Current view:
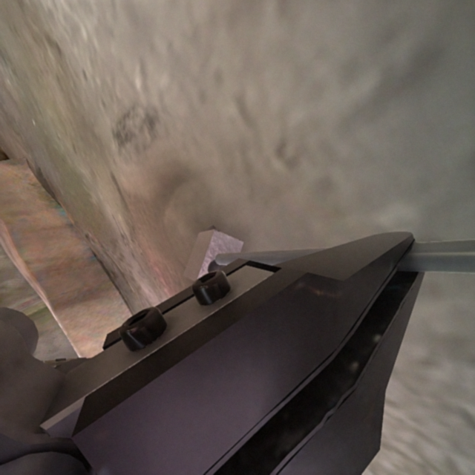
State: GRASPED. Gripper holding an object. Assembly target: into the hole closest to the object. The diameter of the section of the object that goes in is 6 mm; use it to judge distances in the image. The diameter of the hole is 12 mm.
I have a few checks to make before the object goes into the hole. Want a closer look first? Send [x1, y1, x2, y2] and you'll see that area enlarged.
[170, 200, 270, 300]
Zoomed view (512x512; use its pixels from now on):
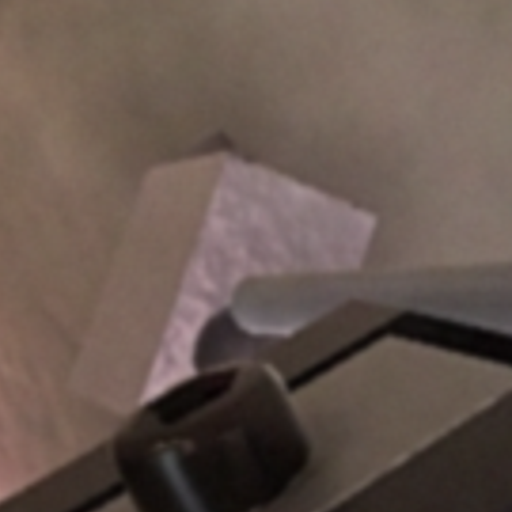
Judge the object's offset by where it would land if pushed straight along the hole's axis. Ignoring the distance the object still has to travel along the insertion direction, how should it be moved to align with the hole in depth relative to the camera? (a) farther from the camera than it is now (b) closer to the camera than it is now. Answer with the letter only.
a
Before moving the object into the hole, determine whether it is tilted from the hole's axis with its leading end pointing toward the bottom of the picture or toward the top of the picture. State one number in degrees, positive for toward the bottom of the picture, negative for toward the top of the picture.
3.7
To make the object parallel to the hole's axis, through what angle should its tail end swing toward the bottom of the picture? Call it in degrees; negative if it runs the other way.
3.7
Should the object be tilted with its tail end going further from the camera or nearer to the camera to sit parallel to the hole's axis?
nearer
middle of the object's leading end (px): [250, 303]
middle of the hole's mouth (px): [241, 355]
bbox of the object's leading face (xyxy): [224, 275, 275, 331]
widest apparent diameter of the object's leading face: 57 px
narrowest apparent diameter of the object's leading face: 50 px
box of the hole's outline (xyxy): [193, 304, 286, 407]
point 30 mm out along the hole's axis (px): [355, 381]
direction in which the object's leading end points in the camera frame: [-0.54, 0.09, 0.84]
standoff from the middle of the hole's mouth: 0.015 m
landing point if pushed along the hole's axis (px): [203, 298]
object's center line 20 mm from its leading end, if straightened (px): [333, 312]
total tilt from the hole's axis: 7.1 deg
